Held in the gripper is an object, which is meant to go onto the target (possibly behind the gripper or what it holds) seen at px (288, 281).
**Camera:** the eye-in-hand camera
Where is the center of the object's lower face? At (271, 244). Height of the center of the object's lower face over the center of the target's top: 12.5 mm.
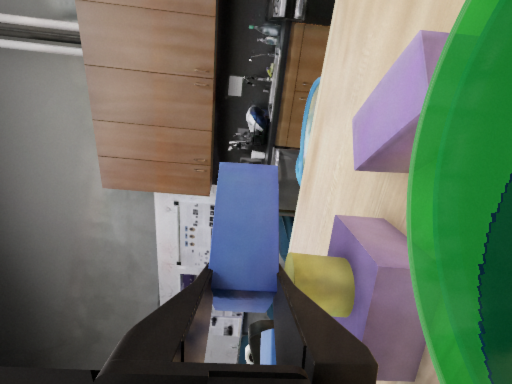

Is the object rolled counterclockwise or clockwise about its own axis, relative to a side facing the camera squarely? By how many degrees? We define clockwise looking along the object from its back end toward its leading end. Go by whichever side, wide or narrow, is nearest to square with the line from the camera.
20° counterclockwise
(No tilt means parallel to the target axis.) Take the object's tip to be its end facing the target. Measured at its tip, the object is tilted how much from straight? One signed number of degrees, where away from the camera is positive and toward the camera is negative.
-2°
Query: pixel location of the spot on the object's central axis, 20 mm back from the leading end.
(241, 242)
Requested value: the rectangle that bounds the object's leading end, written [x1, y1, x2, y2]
[265, 164, 280, 314]
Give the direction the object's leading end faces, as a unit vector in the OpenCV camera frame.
[1.00, 0.06, 0.04]
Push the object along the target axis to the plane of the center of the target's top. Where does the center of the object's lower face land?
(290, 245)
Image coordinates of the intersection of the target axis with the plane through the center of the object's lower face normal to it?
(269, 280)
